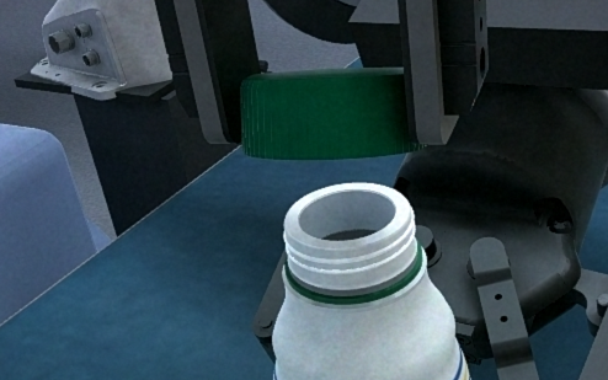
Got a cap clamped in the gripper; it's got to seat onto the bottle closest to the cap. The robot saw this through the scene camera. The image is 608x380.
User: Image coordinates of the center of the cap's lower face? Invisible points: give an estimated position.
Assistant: (334, 148)
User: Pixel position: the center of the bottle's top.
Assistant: (346, 213)
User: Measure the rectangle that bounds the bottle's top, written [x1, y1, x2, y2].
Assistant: [283, 181, 410, 249]
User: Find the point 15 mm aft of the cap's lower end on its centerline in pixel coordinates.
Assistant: (332, 81)
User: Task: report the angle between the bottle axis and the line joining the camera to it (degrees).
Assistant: 59°
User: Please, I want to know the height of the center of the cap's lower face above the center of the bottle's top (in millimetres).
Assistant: 29.4 mm
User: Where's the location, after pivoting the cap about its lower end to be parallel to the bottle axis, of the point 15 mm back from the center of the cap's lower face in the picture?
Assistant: (325, 87)
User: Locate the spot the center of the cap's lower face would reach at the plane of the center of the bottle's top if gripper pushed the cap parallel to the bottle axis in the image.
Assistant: (349, 254)
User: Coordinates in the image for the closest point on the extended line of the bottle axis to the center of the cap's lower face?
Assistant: (332, 112)
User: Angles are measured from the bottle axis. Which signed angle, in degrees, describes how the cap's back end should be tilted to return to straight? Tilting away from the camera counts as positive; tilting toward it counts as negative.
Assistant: -20°
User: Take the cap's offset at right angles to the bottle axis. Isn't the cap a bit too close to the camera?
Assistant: Yes
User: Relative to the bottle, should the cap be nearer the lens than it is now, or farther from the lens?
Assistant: Farther
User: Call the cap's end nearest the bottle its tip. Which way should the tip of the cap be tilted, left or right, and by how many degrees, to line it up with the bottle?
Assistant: Right, 6 degrees
